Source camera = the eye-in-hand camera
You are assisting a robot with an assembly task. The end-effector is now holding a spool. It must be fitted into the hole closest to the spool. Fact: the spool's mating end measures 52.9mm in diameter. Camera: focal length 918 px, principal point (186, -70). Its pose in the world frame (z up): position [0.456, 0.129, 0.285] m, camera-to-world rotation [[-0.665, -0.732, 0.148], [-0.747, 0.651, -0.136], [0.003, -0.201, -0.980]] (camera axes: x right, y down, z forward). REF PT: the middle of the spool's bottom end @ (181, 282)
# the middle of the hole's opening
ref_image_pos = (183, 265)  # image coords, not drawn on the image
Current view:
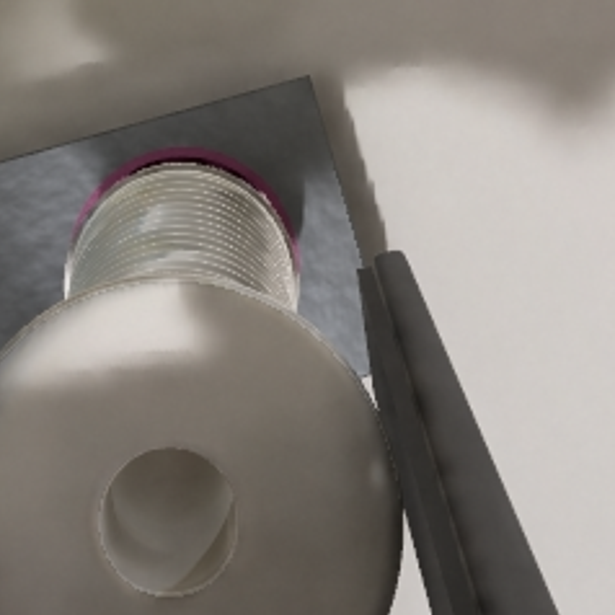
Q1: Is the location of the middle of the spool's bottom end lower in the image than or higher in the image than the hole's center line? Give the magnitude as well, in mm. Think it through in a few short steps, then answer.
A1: Leading end at (181, 282), hole at (183, 265)
Gap along the axis ≈ 27.0 mm
Pushed straight in, it lands at (181, 263)
Its miss has a component of 2.3 px toward the top of the picture
Scale that way ≈ 4.12 px/mm
Offset = 2.3 / 4.12 = 0.6 mm
Final answer: higher, 0.6 mm
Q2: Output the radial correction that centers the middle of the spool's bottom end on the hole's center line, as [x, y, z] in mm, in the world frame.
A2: [-0.8, 0.0, 0.0]
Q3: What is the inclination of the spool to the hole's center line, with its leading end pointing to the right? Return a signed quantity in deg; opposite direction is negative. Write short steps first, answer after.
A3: Leading end at (181, 282)
50 mm back along its center line: (177, 357)
If it were straight, that would be at (180, 332)
The difference has a component of 3.3 px to the left
At about 5.77 px/mm, that's 3.3 / 5.77 = 0.6 mm
Its tail end leans asin(0.6 / 50) = 1° that way, so its leading end points to the right
Final answer: 1
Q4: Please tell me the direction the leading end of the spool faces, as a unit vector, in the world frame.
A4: [0.05, -0.06, -1.00]
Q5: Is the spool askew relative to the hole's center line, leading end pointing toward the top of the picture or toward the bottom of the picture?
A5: up
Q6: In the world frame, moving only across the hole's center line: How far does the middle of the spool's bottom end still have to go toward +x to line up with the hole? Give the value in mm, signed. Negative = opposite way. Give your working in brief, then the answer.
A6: Move to the right ≈ 0.6 mm, along [-0.67, -0.75, 0.00]
Move toward the bottom of the picture ≈ 0.6 mm, along [-0.75, 0.67, 0.00]
x: 0.6 × -0.67 + 0.6 × -0.75 = -0.9 mm
Final answer: -0.9
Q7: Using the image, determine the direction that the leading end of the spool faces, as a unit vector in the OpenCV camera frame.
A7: [0.01, 0.12, 0.99]
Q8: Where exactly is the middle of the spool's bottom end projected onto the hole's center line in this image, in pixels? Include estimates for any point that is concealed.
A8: (183, 284)
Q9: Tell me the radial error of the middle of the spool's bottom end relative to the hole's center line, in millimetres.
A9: 0.8 mm
